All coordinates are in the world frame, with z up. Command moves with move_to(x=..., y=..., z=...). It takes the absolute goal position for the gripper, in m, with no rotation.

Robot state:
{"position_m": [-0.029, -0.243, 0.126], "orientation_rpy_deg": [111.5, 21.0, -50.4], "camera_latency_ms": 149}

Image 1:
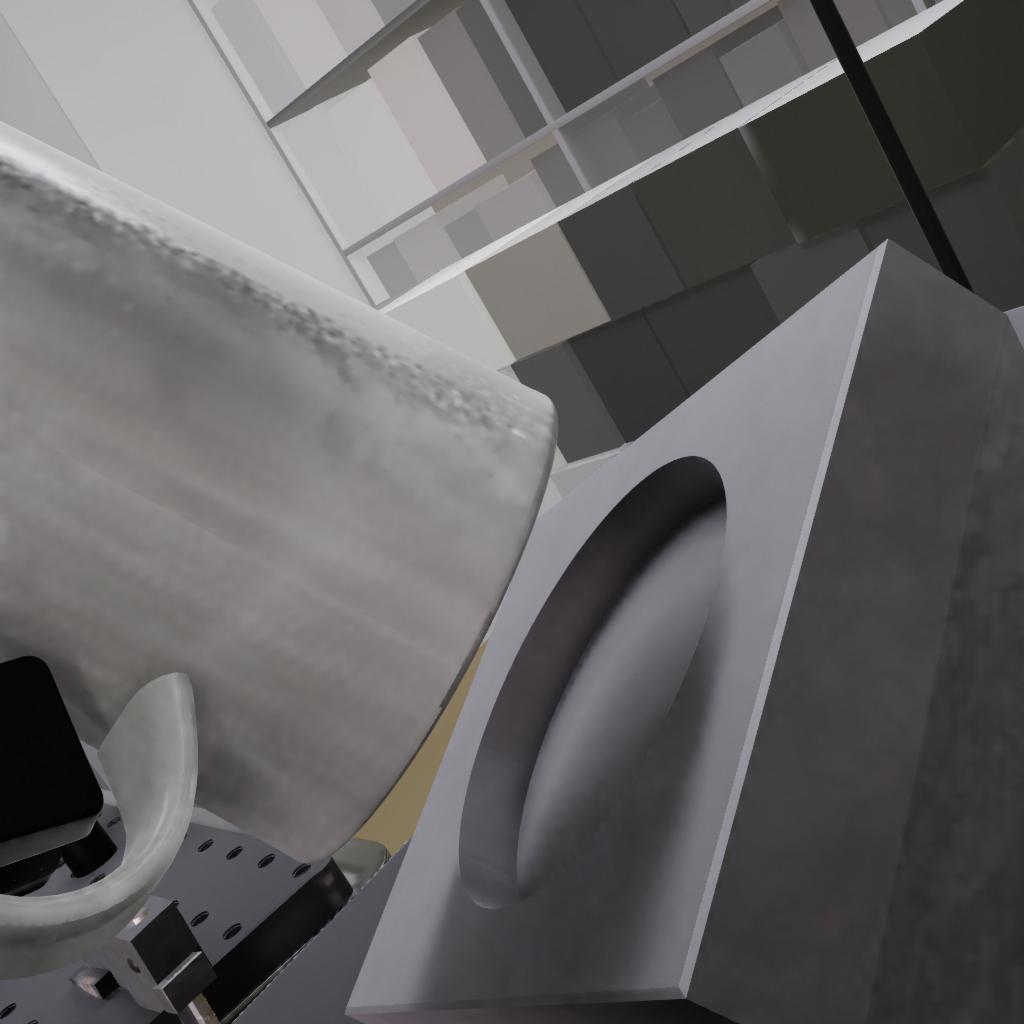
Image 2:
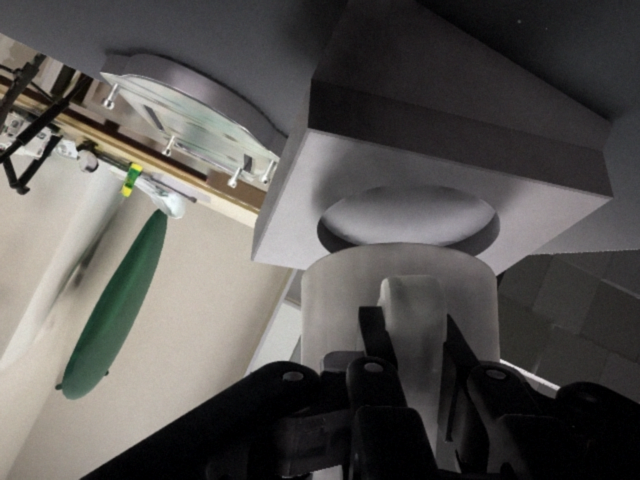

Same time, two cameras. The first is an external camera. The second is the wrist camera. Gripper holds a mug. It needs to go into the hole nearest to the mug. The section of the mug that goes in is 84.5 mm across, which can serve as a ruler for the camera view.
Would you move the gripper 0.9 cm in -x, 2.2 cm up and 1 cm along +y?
move_to(x=-0.038, y=-0.233, z=0.148)
